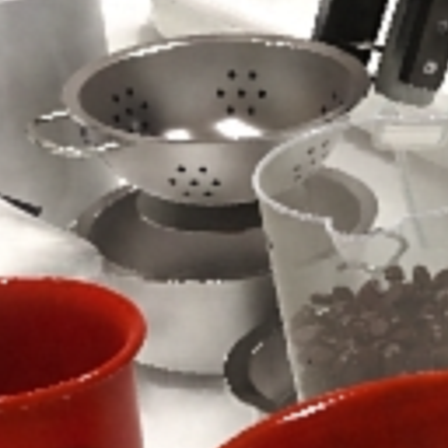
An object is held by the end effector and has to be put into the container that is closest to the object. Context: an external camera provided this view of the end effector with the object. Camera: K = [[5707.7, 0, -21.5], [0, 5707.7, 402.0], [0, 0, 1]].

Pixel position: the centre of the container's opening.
[225, 218]
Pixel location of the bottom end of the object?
[222, 202]
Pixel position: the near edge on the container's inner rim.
[230, 274]
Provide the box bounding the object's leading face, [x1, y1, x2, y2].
[136, 170, 308, 235]
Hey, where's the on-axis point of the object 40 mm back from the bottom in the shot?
[215, 87]
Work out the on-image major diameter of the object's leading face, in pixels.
172 px
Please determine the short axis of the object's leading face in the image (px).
64 px
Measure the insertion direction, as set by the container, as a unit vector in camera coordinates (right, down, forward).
[0.12, 0.90, 0.42]
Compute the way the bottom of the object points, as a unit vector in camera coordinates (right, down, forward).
[0.07, 0.91, 0.40]
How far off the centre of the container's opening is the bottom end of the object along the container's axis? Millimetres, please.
5.6 mm
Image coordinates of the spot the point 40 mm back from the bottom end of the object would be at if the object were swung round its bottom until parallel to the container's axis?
[210, 89]
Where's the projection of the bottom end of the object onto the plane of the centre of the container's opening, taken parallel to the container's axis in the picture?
[223, 218]
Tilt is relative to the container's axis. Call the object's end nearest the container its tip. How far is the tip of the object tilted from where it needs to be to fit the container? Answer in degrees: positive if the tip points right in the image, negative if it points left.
-2°
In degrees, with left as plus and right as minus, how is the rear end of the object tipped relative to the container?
-2°
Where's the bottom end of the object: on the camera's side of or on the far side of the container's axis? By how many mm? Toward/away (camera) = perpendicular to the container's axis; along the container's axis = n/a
Hard to tell from this view: probably between 3.0 mm to the camera's side and 9.0 mm to the far side. I'd look again from closer, or from another side.
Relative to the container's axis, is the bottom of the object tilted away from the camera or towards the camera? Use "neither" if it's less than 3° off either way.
neither
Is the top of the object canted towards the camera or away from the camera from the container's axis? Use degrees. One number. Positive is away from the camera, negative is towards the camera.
1
